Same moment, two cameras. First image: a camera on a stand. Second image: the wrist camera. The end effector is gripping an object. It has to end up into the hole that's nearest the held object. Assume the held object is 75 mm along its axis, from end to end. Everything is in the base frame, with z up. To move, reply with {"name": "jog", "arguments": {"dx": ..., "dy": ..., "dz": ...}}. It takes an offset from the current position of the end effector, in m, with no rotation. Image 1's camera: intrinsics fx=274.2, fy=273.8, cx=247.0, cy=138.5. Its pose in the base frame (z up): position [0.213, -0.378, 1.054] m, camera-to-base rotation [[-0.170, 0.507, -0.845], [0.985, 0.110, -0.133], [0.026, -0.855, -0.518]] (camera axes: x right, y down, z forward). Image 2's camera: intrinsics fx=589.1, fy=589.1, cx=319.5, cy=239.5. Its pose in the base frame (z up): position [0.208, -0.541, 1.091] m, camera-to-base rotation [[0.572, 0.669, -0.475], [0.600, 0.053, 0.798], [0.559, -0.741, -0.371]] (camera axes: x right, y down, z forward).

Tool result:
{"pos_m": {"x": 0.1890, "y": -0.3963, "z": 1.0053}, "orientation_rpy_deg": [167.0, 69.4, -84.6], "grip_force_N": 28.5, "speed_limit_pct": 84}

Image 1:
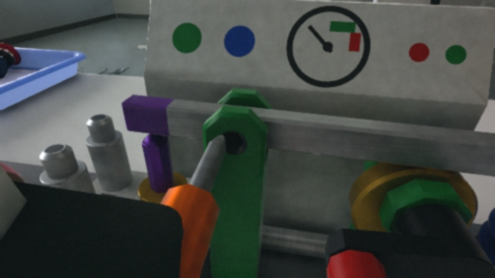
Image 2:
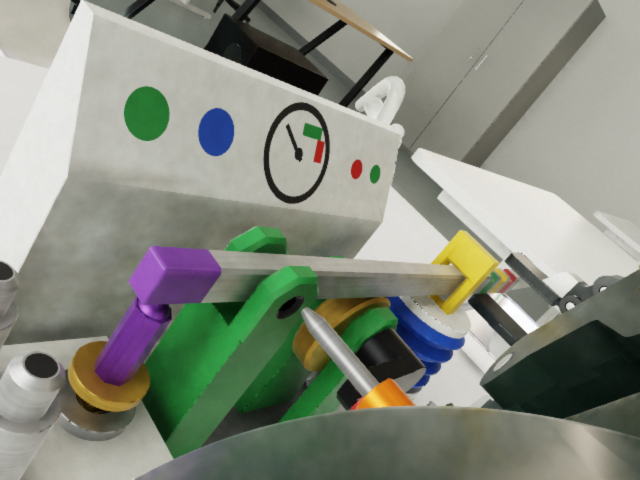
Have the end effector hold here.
{"name": "jog", "arguments": {"dx": 0.0000, "dy": 0.0000, "dz": 0.0000}}
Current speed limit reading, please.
84%
